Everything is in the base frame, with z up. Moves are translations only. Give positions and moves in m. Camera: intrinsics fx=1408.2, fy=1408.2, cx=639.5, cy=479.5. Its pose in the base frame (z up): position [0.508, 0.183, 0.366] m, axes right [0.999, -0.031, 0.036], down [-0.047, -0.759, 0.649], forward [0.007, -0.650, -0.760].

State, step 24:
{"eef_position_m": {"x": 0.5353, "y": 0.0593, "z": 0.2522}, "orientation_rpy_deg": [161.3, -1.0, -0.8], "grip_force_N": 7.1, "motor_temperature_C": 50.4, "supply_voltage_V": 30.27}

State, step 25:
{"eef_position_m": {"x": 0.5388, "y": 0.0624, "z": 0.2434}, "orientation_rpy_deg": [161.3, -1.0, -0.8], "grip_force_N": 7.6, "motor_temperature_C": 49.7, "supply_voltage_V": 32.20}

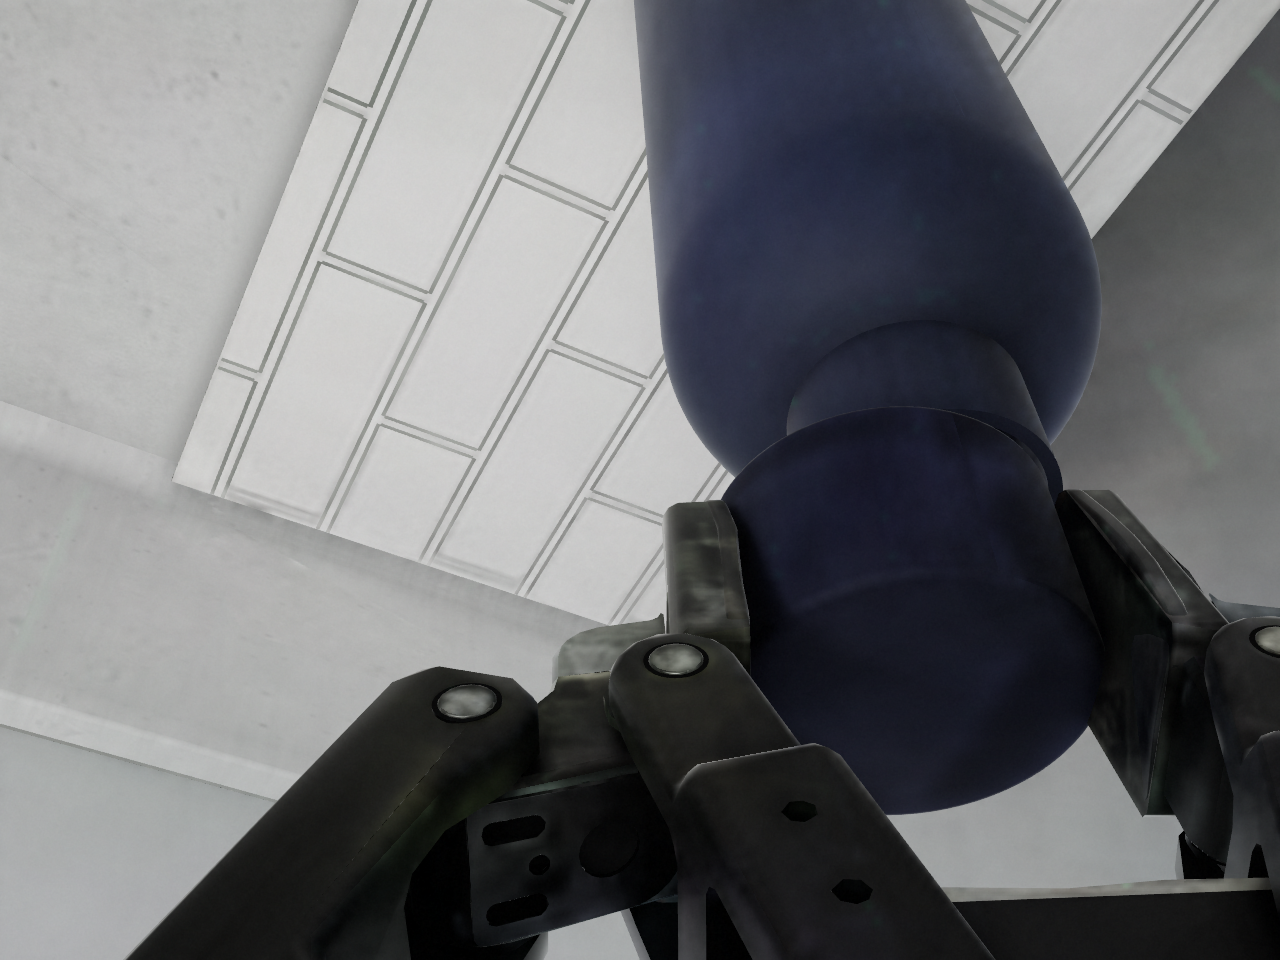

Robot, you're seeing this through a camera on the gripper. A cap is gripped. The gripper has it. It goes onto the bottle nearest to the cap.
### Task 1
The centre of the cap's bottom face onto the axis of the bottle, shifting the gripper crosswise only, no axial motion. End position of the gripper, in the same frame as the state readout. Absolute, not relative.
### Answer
{"x": 0.5508, "y": 0.0486, "z": 0.2434}

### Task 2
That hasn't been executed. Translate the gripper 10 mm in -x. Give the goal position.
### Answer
{"x": 0.5288, "y": 0.0624, "z": 0.2434}

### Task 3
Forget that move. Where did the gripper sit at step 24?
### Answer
{"x": 0.5353, "y": 0.0593, "z": 0.2522}
